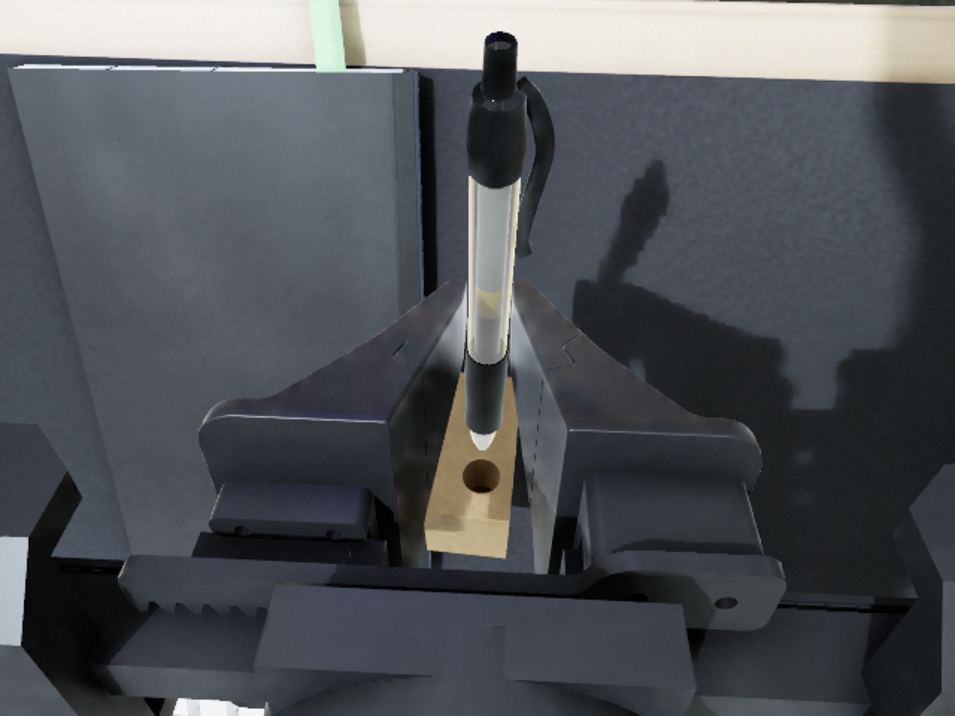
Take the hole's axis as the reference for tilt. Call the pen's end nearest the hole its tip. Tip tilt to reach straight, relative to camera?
3° toward the camera.

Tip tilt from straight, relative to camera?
3° away from the camera.
